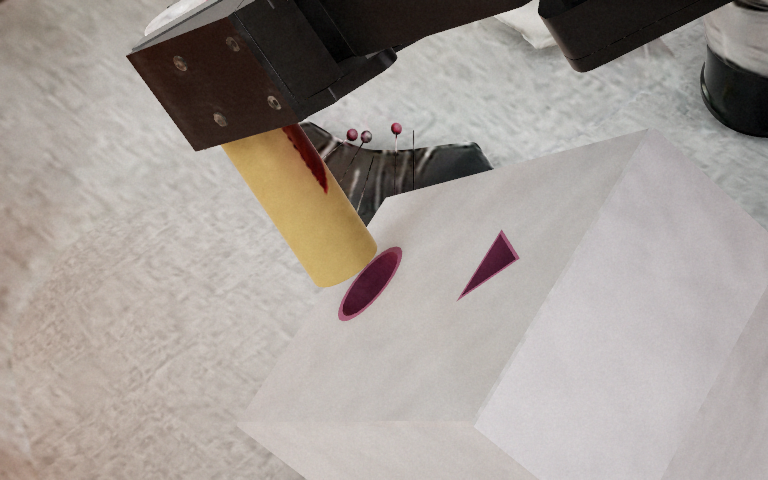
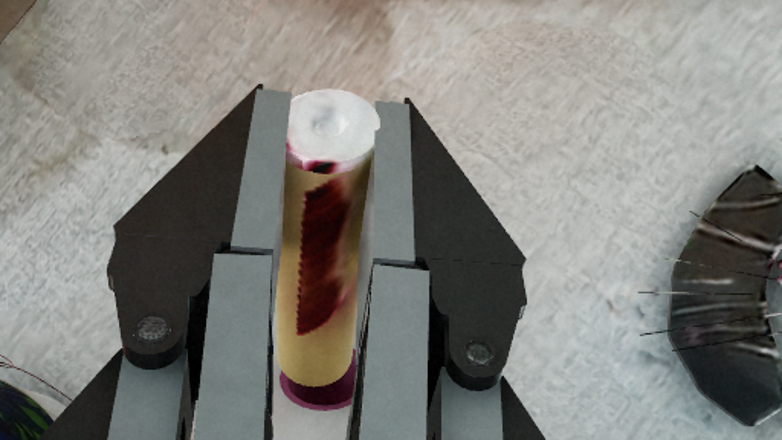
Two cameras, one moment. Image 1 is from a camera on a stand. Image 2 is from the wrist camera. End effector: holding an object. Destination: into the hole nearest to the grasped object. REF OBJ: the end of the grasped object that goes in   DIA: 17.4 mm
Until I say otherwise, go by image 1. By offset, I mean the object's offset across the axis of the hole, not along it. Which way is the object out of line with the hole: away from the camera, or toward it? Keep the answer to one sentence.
It is out of line toward the camera.
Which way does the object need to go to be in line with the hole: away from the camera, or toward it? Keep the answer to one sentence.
It needs to go away from the camera.
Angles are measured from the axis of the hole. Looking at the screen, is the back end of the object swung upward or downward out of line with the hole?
upward
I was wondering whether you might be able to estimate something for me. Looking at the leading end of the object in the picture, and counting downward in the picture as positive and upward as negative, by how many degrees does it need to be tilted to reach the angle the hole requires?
-15.7°
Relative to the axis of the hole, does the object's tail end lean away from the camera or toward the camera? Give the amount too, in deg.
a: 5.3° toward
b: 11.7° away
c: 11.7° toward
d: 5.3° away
a
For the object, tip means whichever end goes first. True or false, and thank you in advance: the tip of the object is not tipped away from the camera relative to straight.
False
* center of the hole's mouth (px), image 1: [369, 283]
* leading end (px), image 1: [346, 264]
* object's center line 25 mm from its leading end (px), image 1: [289, 179]
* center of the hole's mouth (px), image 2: [326, 375]
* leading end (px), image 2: [314, 354]
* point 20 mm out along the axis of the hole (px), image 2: [323, 309]
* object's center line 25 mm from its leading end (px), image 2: [318, 288]
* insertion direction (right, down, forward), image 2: [-0.01, 0.84, 0.55]
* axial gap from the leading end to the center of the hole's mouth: 8.3 mm
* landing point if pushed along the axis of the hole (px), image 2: [316, 380]
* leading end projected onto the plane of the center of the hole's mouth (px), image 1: [372, 286]
